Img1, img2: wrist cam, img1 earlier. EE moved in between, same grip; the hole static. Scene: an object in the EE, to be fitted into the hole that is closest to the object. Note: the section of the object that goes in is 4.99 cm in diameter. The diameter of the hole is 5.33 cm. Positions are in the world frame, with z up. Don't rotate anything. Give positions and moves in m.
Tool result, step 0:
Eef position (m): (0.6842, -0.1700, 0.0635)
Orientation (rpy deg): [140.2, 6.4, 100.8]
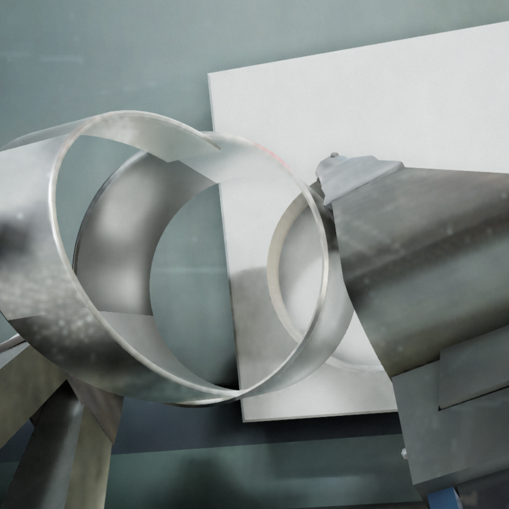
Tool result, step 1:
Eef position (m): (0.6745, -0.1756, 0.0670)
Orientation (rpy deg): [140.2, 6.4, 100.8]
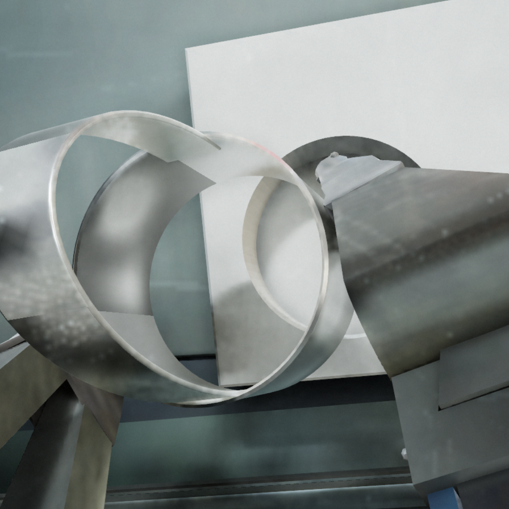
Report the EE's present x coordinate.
0.6745 m
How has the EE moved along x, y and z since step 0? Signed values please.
(-0.0097, -0.0056, 0.0035)
